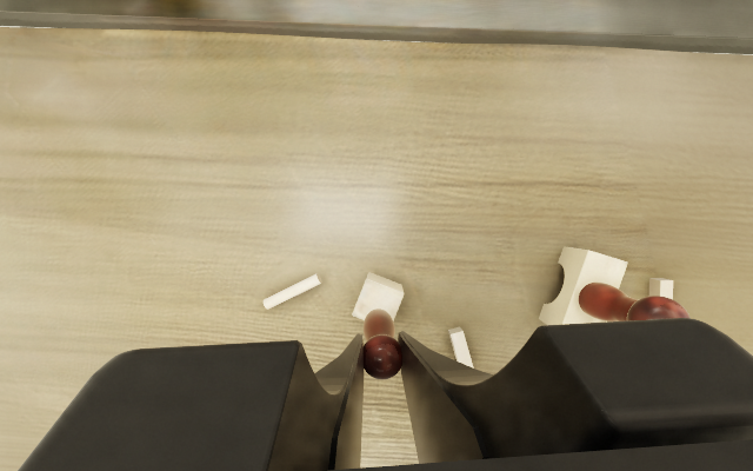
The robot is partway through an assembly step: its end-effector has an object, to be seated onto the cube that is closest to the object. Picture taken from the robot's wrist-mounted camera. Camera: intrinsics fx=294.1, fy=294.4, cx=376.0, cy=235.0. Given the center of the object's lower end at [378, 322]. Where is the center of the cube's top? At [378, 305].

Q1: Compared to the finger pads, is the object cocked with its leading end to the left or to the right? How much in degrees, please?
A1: 1° right
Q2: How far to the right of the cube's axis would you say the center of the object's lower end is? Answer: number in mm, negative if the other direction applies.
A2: 1
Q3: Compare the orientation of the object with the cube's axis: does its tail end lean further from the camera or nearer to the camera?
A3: nearer
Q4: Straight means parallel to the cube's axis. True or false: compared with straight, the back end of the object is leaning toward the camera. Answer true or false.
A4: true
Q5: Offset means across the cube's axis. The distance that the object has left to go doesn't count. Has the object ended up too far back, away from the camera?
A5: Yes
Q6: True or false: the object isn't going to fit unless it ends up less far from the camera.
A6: True
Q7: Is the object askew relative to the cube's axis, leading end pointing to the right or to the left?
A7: left
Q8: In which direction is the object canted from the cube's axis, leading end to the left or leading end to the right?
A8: left
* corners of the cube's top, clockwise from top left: [366, 278], [404, 293], [389, 331], [351, 316]
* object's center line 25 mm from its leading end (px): [379, 332]
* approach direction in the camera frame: [0.03, -0.05, 1.00]
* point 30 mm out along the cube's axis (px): [377, 319]
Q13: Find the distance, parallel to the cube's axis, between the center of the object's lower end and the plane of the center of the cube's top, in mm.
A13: Hard to tell at this size: about 9 to 32 mm. A closer look would settle it.
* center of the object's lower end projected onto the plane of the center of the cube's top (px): [378, 313]
